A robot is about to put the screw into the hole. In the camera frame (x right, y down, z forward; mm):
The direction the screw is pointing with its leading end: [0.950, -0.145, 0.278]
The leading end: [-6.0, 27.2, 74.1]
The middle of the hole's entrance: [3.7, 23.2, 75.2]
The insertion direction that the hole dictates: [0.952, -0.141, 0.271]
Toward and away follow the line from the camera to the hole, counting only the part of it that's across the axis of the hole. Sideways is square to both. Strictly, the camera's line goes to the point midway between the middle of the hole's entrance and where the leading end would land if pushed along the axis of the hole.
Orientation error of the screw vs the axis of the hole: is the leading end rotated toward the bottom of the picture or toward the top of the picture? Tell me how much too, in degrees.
0°
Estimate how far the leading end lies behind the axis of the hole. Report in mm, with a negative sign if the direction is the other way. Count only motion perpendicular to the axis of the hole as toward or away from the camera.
2.4
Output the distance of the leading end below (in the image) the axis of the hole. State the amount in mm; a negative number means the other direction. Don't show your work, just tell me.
1.8
